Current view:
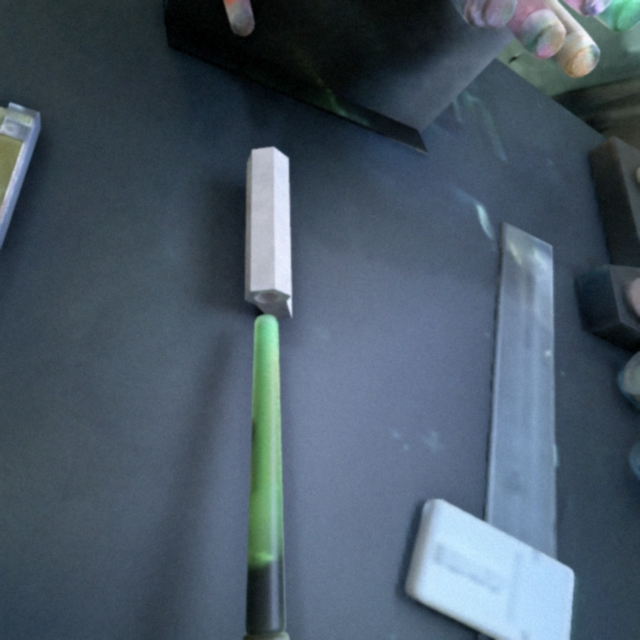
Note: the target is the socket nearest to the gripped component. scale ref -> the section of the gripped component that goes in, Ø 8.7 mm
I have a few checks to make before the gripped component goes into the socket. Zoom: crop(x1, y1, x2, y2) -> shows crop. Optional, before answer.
crop(180, 260, 330, 410)
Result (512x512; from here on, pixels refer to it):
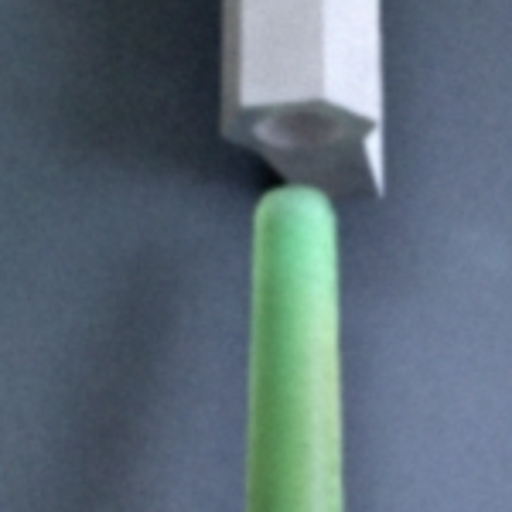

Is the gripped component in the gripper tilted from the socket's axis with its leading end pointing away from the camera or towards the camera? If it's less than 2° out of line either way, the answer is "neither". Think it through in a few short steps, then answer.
If it were straight, the gripped component would be seen about 69° from end-on
It's seen about 59° from end-on
Its tail end leans 69 - 59 = 10° towards the camera, so its leading end points away from the camera
=> away

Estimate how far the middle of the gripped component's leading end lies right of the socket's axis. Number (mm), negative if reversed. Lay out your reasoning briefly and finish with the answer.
Leading end at (295, 198), socket at (300, 130)
Gap along the axis ≈ 6.1 mm
Pushed straight in, it lands at (295, 143)
Its miss has a component of 5.5 px left
Scale that way ≈ 9.85 px/mm
Offset = 5.5 / 9.85 = 0.6 mm
=> -0.6

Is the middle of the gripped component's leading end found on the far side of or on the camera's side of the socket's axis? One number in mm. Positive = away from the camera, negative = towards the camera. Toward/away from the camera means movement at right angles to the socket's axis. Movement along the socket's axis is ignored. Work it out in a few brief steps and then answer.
Leading end at (295, 198), socket at (300, 130)
Gap along the axis ≈ 6.1 mm
Pushed straight in, it lands at (295, 143)
Its miss has a component of 12.1 px away from the camera
Scale that way ≈ 3.85 px/mm
Offset = 12.1 / 3.85 = 3.1 mm
=> 3.1

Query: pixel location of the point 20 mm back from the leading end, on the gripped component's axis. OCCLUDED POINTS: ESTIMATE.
(294, 378)

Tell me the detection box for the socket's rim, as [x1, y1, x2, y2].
[254, 112, 346, 148]

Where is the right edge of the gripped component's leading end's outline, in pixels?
(332, 198)

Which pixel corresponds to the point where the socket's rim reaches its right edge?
(347, 131)

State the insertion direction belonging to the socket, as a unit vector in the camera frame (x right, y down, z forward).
[-0.04, -0.94, 0.35]

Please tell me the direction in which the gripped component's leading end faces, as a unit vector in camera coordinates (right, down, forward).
[-0.06, -0.86, 0.51]

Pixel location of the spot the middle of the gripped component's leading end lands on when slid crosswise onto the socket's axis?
(300, 186)
